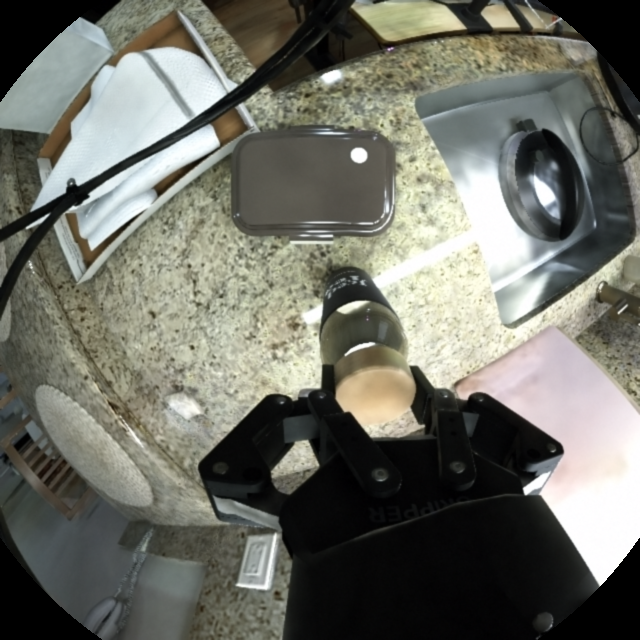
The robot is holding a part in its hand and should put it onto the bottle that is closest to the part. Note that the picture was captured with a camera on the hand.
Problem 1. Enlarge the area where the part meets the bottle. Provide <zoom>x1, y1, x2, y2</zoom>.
<zoom>300, 320, 410, 430</zoom>
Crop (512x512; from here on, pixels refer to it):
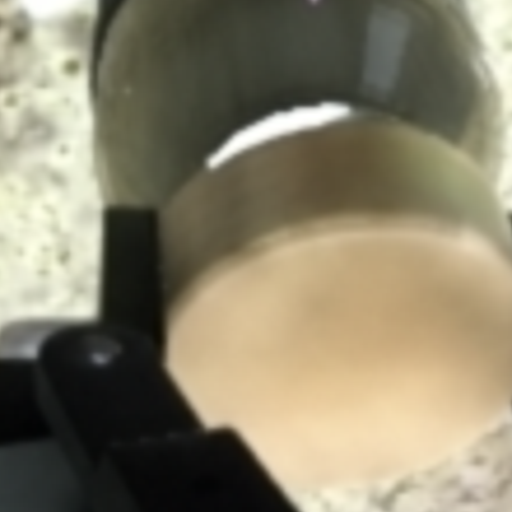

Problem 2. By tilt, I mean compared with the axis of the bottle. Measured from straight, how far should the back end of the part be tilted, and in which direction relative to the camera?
9.1°, toward the camera

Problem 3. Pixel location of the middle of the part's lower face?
(328, 262)

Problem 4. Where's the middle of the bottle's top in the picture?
(323, 240)

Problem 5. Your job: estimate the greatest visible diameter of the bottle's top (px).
293 px

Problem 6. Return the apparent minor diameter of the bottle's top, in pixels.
245 px

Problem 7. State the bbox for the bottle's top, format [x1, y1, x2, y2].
[177, 108, 468, 357]

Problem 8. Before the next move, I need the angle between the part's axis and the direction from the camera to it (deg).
42.5°

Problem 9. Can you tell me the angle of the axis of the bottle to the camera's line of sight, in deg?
32.4°

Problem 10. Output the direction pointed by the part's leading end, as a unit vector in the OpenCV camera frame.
[0.03, -0.49, 0.87]

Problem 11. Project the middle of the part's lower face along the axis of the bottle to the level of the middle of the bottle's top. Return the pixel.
(323, 243)

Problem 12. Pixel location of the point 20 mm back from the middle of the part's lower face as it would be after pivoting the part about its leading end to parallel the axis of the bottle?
(347, 348)

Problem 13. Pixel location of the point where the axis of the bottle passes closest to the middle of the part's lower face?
(328, 259)
